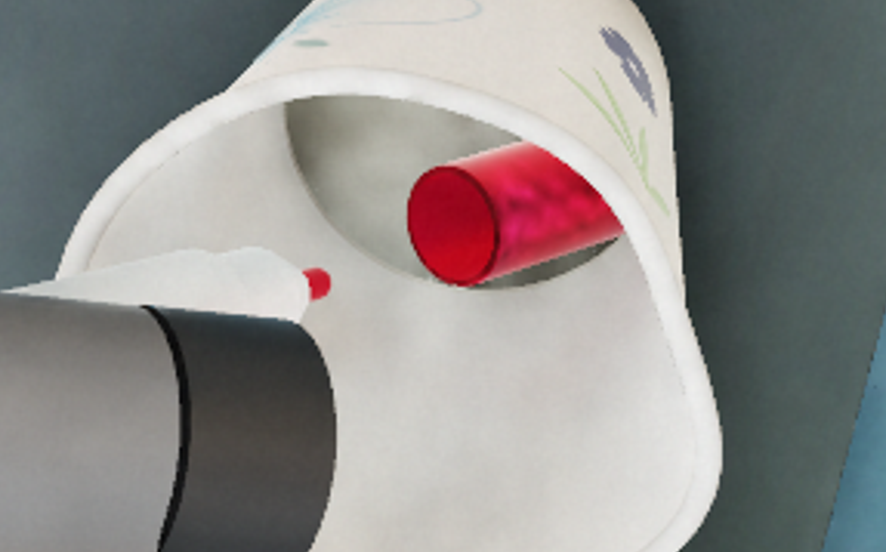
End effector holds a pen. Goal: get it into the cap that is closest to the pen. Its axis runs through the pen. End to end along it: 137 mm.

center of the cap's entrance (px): (451, 226)
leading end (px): (322, 281)
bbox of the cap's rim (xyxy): [411, 173, 493, 279]
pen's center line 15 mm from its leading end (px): (248, 301)
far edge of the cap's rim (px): (414, 238)
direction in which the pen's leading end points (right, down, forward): [0.51, -0.15, 0.85]
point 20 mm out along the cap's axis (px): (342, 260)
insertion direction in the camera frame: [0.64, -0.22, 0.73]
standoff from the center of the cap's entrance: 23 mm
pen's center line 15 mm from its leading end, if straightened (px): (232, 310)
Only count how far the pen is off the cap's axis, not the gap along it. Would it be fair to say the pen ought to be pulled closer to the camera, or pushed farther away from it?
pulled
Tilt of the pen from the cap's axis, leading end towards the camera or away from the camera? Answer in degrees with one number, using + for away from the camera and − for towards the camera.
+11
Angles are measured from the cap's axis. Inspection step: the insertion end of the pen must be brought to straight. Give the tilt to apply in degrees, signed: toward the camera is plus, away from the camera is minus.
11°
